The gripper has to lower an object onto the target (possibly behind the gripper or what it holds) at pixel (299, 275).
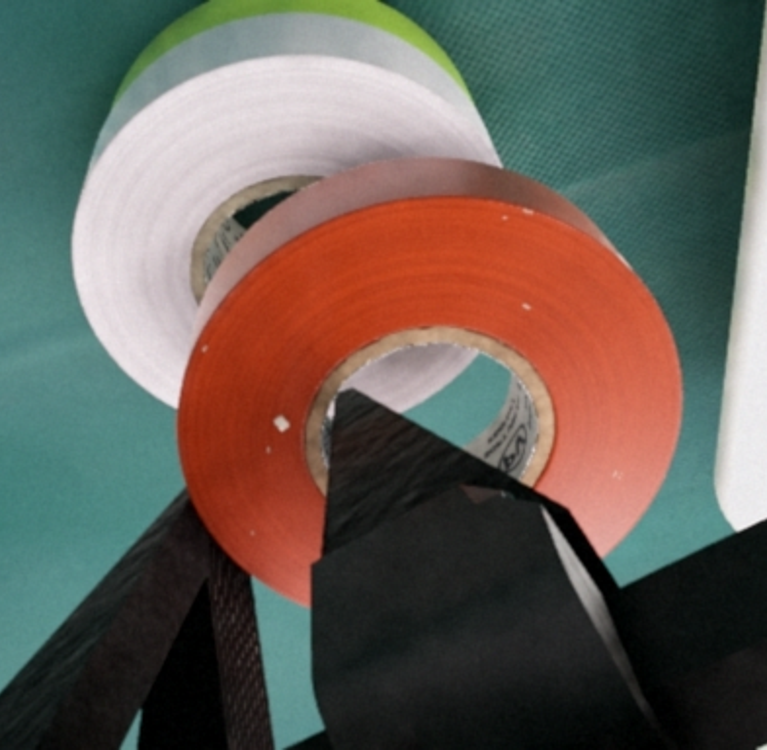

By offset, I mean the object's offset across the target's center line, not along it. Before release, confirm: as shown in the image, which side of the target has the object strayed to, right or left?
Right
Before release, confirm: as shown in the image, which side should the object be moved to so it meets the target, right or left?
Left
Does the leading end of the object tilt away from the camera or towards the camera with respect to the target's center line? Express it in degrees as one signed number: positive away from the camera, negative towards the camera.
10.7
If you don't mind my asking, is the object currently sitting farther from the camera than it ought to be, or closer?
farther
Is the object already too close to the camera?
No
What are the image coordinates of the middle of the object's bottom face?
[415, 378]
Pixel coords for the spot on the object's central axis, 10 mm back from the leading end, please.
[422, 409]
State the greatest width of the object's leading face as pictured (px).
454
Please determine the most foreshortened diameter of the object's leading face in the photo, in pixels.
394
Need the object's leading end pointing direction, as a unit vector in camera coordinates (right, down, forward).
[-0.03, -0.48, 0.87]
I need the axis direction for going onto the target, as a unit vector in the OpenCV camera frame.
[-0.07, -0.63, 0.77]
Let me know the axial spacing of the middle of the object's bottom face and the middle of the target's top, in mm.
16
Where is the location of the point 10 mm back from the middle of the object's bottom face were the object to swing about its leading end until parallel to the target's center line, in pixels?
[424, 418]
